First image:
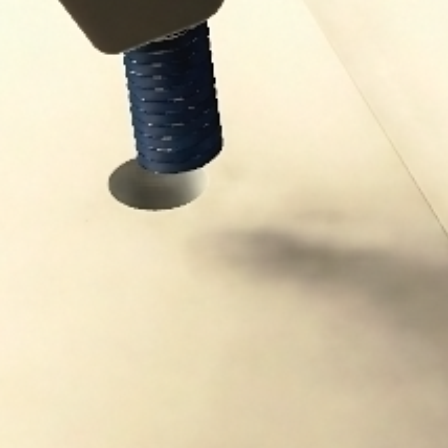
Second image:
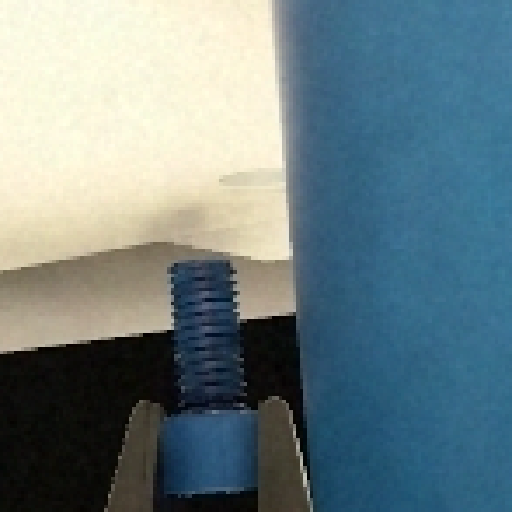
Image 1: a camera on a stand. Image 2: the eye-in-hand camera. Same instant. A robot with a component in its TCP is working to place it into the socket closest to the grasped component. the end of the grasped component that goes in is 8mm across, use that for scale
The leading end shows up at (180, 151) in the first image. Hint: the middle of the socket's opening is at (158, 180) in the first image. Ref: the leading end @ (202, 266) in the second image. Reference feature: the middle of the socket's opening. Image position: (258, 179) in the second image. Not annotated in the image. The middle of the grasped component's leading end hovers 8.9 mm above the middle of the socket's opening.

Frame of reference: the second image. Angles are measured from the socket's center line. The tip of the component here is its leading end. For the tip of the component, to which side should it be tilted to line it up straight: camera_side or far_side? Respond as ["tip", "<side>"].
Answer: ["tip", "camera_side"]
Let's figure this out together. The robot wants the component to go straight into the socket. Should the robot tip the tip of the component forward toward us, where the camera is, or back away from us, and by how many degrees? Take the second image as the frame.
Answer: Forward toward us, 4 degrees.
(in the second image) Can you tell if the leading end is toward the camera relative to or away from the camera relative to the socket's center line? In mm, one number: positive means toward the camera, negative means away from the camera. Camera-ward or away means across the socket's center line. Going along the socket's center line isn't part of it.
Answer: -4.6
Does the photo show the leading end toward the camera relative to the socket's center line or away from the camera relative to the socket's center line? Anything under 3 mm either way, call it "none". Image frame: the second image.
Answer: Away
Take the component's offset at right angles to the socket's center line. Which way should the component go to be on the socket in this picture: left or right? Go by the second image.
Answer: right
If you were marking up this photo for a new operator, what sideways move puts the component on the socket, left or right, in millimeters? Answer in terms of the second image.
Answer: Right, 7.3 mm
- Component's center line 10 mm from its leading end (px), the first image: (167, 58)
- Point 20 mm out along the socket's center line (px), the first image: (146, 1)
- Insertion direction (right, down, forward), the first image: [0.07, 0.82, 0.57]
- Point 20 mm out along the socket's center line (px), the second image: (272, 356)
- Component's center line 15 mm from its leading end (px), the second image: (212, 396)
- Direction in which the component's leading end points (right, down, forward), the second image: [-0.07, -0.94, 0.32]
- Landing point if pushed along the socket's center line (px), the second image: (197, 193)
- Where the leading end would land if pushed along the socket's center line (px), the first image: (185, 230)
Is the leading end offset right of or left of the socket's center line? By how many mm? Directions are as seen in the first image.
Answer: Right, 2.2 mm
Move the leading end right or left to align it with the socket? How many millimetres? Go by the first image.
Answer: Left, 2.2 mm
